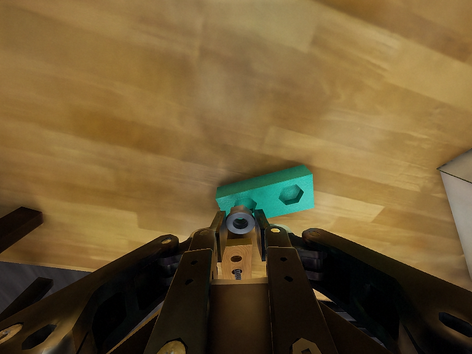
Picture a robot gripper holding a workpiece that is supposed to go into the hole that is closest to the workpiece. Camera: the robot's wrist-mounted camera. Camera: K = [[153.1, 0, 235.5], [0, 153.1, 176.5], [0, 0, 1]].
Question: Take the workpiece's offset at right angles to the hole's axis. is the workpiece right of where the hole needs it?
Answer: no
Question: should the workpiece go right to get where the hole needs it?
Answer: yes
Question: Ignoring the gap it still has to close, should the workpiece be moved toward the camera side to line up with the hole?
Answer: No
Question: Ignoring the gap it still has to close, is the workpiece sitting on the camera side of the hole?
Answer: Yes
